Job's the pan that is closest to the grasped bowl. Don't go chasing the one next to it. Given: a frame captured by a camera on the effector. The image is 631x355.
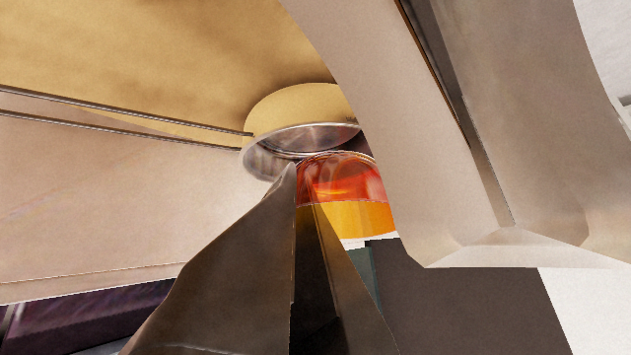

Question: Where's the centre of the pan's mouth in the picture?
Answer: [315, 165]
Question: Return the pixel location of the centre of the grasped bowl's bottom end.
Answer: [334, 173]
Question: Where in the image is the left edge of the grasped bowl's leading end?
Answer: [294, 175]
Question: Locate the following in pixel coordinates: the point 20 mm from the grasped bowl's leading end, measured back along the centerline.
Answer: [336, 203]
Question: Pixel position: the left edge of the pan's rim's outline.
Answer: [248, 173]
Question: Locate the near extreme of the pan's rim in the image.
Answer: [306, 127]
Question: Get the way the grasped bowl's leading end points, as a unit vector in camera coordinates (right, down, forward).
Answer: [-0.02, -0.88, 0.48]
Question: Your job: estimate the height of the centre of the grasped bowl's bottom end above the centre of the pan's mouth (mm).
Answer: 10.3
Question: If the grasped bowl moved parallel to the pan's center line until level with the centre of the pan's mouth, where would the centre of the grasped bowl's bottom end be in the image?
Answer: [332, 158]
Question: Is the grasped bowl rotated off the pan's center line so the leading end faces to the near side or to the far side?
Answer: far side
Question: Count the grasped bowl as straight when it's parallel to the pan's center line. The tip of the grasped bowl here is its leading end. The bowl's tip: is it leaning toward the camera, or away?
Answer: away
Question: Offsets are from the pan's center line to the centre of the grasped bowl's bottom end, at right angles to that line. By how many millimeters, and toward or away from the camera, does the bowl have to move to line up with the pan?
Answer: 9.2 mm away from the camera.
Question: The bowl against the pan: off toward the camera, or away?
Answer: toward the camera
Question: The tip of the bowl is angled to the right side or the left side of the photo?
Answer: It is angled to the right side.
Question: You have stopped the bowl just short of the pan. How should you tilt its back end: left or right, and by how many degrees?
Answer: Right, 3°
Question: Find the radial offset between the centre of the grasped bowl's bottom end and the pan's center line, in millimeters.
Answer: 15.2
